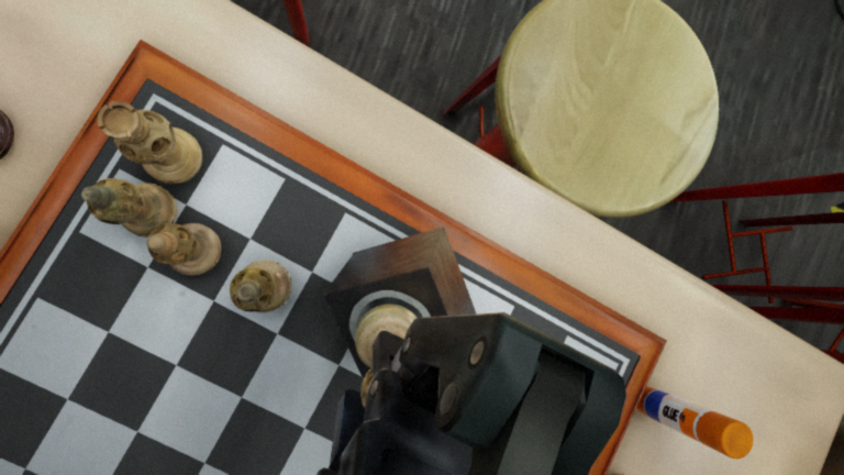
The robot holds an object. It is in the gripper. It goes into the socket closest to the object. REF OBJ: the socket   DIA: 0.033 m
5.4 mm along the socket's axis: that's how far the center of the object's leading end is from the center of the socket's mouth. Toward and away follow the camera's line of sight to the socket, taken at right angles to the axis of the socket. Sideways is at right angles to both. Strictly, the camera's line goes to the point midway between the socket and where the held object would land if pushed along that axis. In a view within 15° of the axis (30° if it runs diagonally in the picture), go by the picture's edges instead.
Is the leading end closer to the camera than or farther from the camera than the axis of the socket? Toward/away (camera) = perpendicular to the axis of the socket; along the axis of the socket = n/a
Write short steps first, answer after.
Leading end at (389, 332), socket at (391, 329)
Gap along the axis ≈ 5.4 mm
Pushed straight in, it lands at (391, 326)
Its miss has a component of 2.8 px closer to the camera
Scale that way ≈ 1.84 px/mm
Offset = 2.8 / 1.84 = 1.5 mm
Answer: Closer
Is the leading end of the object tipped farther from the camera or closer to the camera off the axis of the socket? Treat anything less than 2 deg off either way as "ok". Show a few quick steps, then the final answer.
Leading end at (389, 332)
10 mm back along its center line: (389, 343)
If it were straight, that would be at (383, 345)
The difference has a component of 3.5 px closer to the camera
At about 1.93 px/mm, that's 3.5 / 1.93 = 1.8 mm
Its back end leans asin(1.8 / 10) = 10° that way, so its leading end points farther from the camera
Answer: Farther
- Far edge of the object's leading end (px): (378, 360)
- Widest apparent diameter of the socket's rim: 73 px
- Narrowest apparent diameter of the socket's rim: 60 px
